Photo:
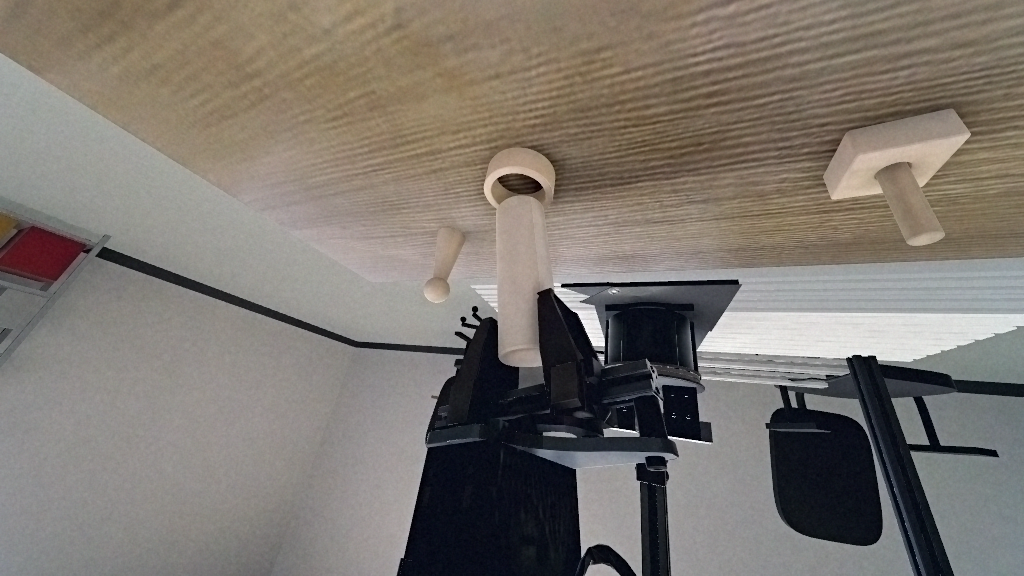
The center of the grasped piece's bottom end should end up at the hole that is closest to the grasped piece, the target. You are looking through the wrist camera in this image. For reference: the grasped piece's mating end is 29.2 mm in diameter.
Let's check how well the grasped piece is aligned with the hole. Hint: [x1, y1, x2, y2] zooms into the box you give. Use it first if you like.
[380, 150, 650, 420]
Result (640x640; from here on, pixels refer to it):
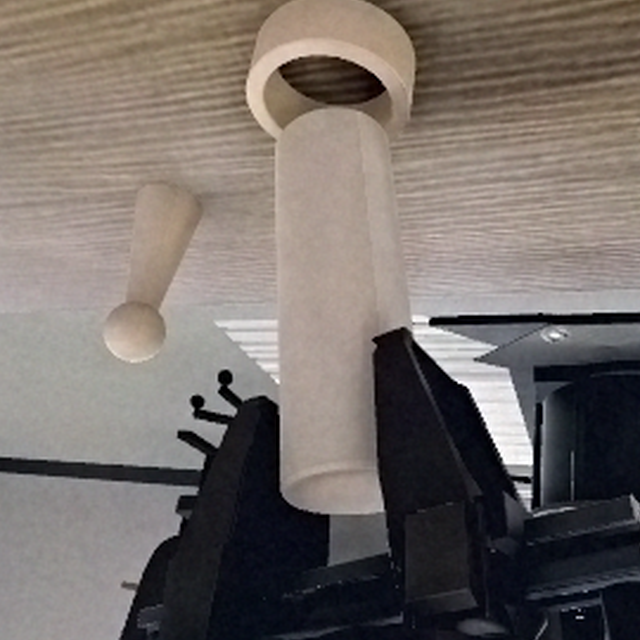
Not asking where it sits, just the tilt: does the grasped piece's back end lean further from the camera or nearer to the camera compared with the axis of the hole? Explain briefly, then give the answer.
If it were straight, the grasped piece would be seen about 52° from end-on
It's seen about 45° from end-on
Its back end leans 52 - 45 = 7° nearer to the camera, so its leading end points further from the camera
So: nearer
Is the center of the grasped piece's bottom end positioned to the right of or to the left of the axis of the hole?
right
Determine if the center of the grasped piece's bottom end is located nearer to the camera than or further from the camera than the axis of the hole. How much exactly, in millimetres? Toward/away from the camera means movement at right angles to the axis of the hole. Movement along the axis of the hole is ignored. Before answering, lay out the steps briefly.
Leading end at (331, 151), hole at (327, 106)
Gap along the axis ≈ 5.3 mm
Pushed straight in, it lands at (334, 134)
Its miss has a component of 26.9 px further from the camera
Scale that way ≈ 2.69 px/mm
Offset = 26.9 / 2.69 = 10.0 mm
So: further, 10.0 mm
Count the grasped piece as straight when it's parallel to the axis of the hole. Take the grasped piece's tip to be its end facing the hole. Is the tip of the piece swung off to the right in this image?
No.
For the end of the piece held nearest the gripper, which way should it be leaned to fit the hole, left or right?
left
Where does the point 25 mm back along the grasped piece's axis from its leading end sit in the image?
(337, 228)
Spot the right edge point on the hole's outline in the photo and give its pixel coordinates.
(390, 117)
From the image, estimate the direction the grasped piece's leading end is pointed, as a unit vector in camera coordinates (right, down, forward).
[-0.04, -0.86, 0.51]
